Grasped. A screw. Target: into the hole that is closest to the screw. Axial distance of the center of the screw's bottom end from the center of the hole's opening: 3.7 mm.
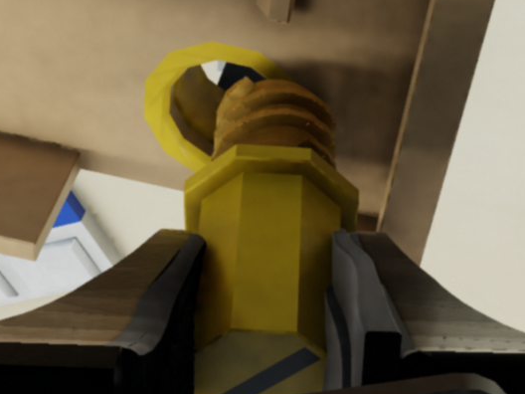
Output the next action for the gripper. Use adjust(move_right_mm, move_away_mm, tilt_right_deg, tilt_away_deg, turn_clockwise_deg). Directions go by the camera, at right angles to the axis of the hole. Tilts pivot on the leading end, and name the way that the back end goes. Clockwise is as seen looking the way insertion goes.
adjust(-7.0, 6.6, -9, 1, 0)
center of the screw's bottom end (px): [276, 115]
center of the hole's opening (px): [228, 116]
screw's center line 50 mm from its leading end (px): [262, 368]
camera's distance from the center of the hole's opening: 19.1 cm
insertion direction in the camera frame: [0.14, -0.71, 0.69]
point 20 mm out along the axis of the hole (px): [198, 198]
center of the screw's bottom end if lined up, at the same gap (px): [222, 130]
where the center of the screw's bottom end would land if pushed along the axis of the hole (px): [281, 100]
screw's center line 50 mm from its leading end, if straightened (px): [200, 355]
